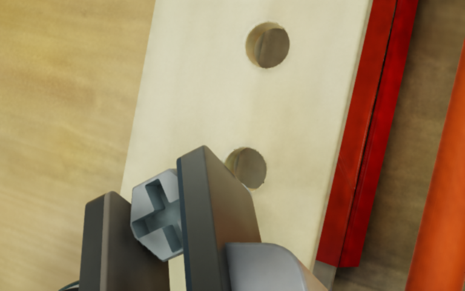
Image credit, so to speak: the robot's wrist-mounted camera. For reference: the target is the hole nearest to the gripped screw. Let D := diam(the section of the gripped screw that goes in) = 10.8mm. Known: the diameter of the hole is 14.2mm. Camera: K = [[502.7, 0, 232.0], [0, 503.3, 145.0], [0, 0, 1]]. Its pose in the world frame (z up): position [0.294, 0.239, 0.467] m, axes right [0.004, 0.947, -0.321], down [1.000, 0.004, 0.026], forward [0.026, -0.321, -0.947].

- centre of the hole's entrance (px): [244, 169]
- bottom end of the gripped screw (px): [241, 197]
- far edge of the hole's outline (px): [224, 176]
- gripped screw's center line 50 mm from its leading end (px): [168, 214]
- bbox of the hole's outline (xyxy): [223, 147, 266, 192]
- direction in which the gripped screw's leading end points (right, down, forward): [0.33, 0.03, 0.94]
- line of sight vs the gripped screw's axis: 19°
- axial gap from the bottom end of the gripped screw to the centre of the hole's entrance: 8 mm
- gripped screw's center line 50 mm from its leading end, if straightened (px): [170, 226]
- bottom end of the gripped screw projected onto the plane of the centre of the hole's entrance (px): [249, 194]
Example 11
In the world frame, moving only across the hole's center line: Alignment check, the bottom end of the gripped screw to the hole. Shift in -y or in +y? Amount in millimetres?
-y, 1 mm
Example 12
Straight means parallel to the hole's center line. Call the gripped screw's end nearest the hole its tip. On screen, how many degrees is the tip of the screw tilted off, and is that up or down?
3°, down
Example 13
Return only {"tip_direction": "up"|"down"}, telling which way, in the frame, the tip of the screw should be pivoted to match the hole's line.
{"tip_direction": "up"}
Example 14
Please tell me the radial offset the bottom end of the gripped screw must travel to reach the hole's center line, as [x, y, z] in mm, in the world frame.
[-7.9, -1.4, 0.0]
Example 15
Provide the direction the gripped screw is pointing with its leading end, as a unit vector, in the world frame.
[0.05, 0.01, -1.00]
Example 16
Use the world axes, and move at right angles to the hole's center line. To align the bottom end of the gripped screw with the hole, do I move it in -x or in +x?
-x
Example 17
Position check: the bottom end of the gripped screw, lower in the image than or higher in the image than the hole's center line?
lower
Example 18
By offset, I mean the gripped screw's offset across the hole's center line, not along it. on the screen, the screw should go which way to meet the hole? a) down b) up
b
